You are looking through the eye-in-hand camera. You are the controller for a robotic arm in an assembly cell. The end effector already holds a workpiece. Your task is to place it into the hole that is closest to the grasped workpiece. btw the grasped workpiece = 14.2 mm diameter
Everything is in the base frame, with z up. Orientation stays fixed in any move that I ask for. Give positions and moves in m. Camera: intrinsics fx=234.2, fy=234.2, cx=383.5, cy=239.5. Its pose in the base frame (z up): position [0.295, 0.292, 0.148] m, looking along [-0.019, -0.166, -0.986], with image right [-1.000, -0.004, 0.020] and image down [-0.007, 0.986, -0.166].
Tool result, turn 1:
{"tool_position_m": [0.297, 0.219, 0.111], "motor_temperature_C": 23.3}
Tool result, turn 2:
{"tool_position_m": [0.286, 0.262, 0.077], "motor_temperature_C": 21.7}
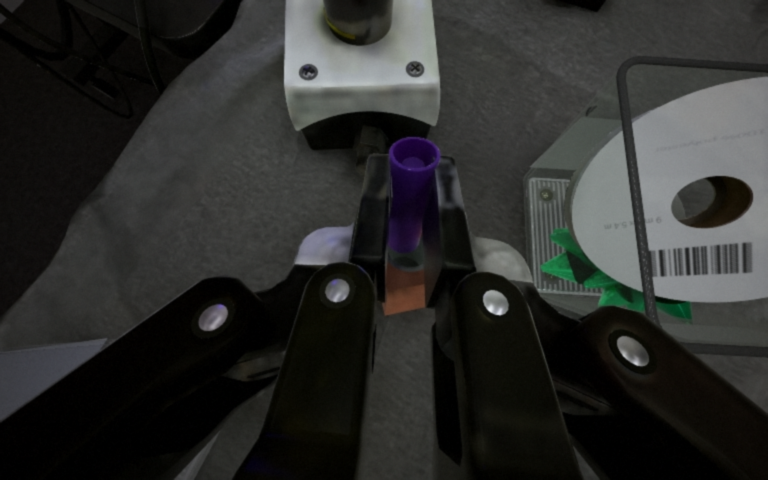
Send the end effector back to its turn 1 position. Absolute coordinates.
[0.297, 0.219, 0.111]
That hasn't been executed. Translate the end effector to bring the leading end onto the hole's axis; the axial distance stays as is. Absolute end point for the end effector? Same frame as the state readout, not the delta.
[0.283, 0.264, 0.078]
